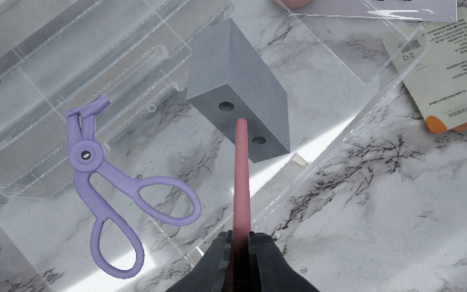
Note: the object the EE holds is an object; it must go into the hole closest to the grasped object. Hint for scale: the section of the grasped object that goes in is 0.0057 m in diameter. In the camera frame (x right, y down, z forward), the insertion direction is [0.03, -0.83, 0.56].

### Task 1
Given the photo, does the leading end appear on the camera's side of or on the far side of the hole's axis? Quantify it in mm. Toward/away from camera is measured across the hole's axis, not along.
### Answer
Far side, 3 mm
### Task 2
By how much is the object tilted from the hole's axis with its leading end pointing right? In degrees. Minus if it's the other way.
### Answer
-1
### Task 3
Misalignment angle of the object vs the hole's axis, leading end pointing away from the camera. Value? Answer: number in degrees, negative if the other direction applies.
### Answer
0
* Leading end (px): (241, 120)
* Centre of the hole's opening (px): (226, 106)
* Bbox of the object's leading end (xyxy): [235, 117, 246, 123]
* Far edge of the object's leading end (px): (241, 123)
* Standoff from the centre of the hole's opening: 5 mm
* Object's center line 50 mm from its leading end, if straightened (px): (239, 230)
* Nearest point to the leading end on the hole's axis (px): (225, 116)
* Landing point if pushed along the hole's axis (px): (241, 110)
